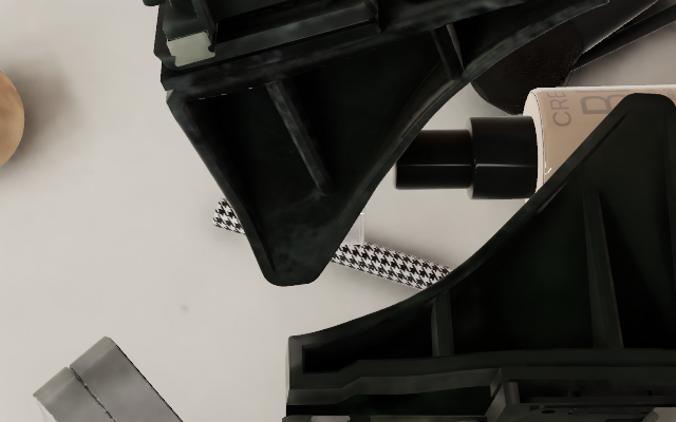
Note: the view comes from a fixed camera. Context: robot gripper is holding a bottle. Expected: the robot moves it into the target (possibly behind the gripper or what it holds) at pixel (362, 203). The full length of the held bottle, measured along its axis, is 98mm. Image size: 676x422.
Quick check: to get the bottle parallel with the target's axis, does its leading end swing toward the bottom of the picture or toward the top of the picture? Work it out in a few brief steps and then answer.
Leading end at [392, 160]
30 mm back along its center line: [503, 157]
If it were straight, that would be at [503, 161]
The difference has a component of 3.8 px toward the top of the picture
At about 3.71 px/mm, that's 3.8 / 3.71 = 1.0 mm
Its rear end leans asin(1.0 / 30) = 2° that way, so its leading end points toward the bottom of the picture
Answer: up
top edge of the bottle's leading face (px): [391, 130]
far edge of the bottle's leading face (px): [390, 160]
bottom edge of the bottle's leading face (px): [393, 190]
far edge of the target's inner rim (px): [360, 202]
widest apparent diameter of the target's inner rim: 82 px
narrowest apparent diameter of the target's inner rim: 5 px
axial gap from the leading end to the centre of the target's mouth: 8.6 mm
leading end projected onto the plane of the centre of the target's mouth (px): [360, 160]
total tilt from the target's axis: 2 deg
